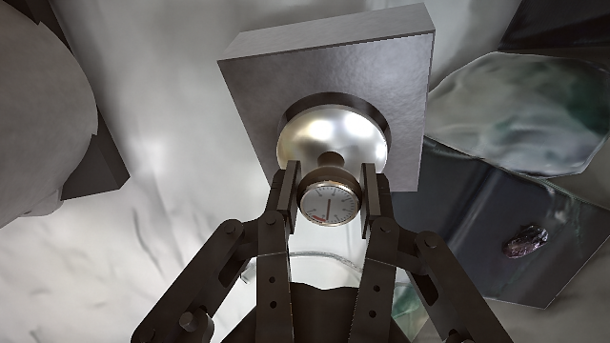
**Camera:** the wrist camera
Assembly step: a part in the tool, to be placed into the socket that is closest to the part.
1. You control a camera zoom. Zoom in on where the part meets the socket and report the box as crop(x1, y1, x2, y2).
crop(240, 60, 450, 270)
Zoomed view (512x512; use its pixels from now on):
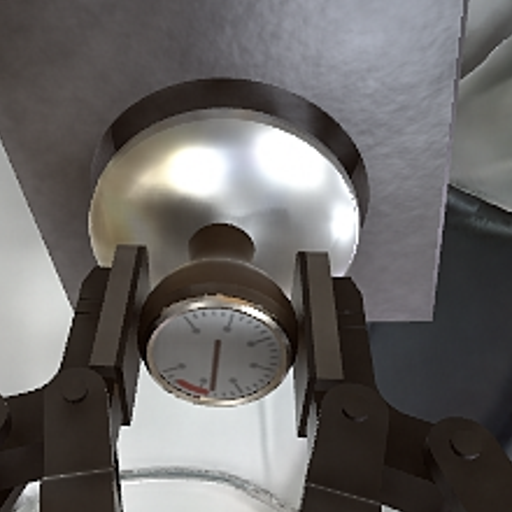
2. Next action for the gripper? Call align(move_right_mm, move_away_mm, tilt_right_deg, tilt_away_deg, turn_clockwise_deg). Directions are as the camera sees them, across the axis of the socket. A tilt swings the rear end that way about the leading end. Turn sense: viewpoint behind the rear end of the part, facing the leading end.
align(-0.2, -3.9, -3, 8, 0)
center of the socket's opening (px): [225, 202]
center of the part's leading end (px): [222, 232]
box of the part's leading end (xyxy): [90, 109, 359, 329]
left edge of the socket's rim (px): [90, 184]
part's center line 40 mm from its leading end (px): [217, 332]
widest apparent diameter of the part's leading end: 268 px
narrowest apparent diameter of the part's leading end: 220 px
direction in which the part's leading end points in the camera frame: [0.10, -0.62, 0.78]
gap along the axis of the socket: 8 mm
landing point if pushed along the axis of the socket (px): [224, 212]
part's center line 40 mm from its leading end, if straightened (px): [206, 347]
